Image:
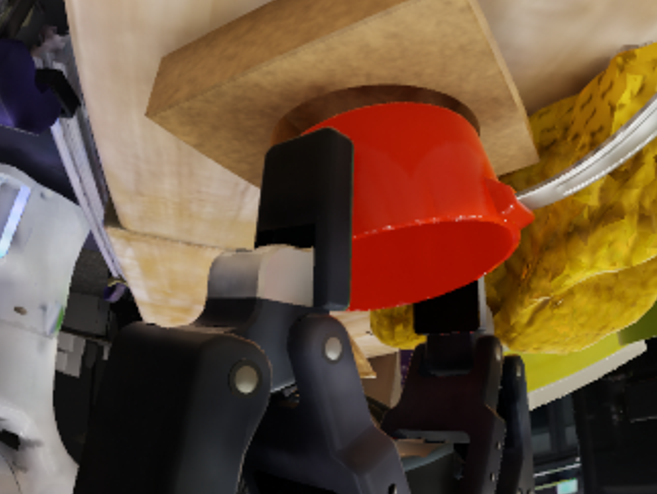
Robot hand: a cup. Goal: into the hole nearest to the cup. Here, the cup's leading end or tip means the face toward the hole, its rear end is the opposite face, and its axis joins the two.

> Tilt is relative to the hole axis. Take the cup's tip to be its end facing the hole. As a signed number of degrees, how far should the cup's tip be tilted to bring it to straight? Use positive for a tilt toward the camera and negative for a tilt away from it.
+5°
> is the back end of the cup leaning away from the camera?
no
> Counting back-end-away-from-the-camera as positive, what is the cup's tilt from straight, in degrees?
-5 degrees
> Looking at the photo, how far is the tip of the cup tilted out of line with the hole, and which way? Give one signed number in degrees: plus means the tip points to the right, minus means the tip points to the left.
-7°
